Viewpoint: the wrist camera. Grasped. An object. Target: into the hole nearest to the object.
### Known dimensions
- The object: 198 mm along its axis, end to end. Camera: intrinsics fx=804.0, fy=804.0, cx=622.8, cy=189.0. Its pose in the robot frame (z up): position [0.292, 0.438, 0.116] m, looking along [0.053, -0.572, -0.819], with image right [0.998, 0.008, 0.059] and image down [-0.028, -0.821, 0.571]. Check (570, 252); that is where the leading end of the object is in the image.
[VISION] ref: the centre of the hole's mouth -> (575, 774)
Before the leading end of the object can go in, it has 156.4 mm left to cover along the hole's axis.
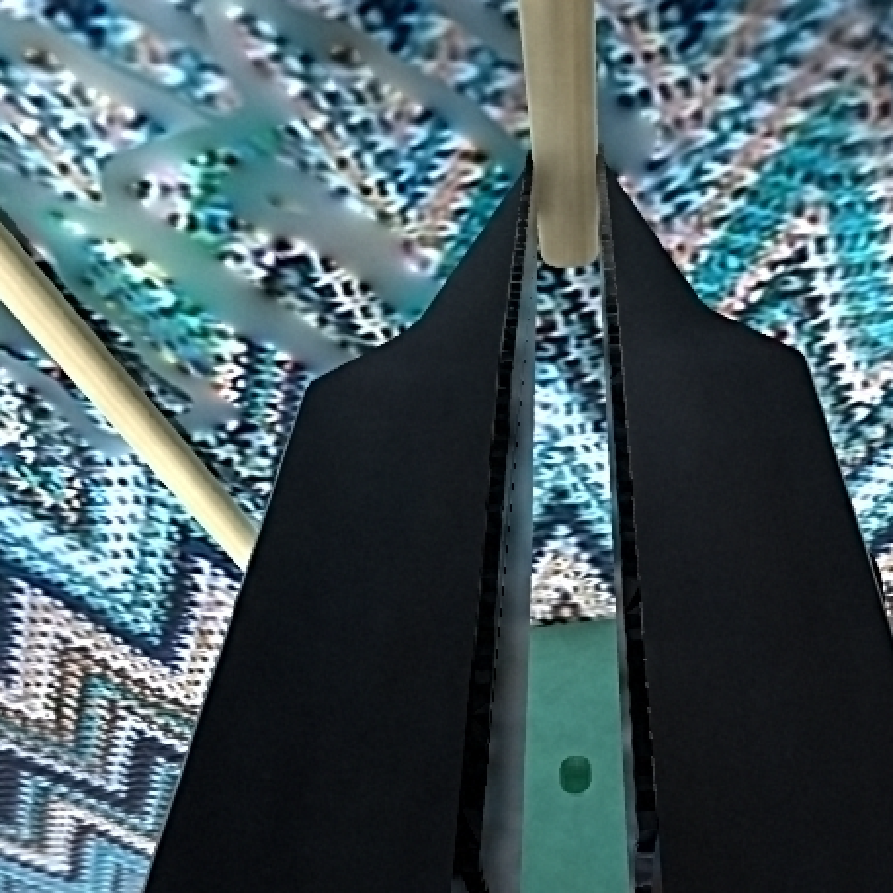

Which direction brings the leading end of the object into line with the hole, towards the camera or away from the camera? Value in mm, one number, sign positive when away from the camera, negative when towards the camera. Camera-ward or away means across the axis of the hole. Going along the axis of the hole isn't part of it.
6.6

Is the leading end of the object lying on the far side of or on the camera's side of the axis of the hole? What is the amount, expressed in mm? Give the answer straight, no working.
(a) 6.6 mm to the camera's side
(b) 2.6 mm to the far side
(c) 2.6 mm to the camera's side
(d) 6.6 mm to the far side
a

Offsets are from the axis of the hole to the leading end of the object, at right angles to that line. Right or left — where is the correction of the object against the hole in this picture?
Left

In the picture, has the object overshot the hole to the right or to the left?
It has overshot to the right.

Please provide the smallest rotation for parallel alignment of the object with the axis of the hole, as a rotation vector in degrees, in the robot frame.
[-7, 0, 0]

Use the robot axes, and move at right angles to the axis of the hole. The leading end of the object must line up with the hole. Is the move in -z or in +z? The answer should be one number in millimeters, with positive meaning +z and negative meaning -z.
-6.4

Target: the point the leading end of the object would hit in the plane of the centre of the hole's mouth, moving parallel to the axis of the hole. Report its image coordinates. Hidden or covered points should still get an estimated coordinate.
(591, 807)

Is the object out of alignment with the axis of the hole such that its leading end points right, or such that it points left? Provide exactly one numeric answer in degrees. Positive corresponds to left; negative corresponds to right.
-0.8

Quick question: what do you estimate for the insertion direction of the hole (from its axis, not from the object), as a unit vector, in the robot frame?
[0.00, -1.00, 0.00]

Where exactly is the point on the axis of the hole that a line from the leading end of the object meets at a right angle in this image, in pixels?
(539, 217)

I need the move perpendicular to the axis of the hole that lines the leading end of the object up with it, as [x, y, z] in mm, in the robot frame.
[-3.5, 0.0, -6.4]

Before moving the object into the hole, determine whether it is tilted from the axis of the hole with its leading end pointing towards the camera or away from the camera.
Away

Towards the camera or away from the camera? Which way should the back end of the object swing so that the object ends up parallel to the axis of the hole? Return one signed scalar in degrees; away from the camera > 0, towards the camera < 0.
7.2

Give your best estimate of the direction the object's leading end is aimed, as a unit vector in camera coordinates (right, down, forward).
[-0.01, 0.74, 0.67]
